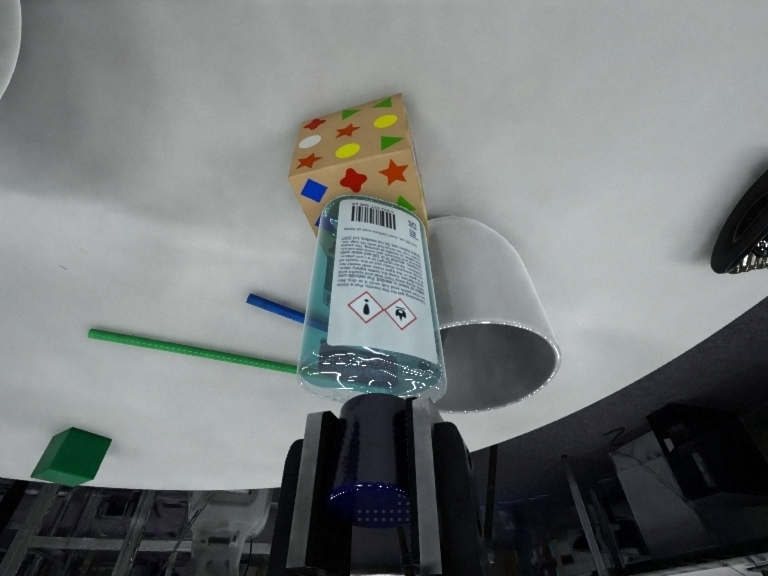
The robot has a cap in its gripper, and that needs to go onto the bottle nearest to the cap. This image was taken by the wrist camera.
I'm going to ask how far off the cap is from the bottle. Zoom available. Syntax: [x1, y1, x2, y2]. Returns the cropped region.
[260, 370, 460, 570]
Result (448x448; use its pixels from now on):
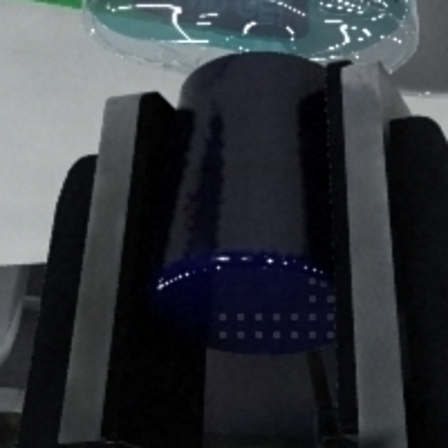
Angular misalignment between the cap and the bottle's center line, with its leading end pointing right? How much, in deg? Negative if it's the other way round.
4
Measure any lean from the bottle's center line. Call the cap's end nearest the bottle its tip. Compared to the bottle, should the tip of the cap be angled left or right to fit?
Left.
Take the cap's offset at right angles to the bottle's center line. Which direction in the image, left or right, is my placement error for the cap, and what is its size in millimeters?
Right, 1.5 mm
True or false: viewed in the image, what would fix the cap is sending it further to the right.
False
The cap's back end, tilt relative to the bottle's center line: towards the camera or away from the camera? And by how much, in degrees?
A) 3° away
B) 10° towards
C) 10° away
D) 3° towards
B
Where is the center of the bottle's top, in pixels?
(255, 64)
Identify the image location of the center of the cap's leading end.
(266, 104)
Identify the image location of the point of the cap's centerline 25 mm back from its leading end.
(254, 299)
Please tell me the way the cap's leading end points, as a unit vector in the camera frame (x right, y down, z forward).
[0.05, -0.61, 0.79]
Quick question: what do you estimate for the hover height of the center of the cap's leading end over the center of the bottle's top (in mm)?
6.0 mm
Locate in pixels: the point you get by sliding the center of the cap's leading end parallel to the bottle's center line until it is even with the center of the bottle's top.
(266, 62)
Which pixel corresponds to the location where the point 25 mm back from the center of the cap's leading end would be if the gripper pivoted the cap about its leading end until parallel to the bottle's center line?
(268, 312)
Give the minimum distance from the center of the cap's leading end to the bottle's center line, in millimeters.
1.6 mm
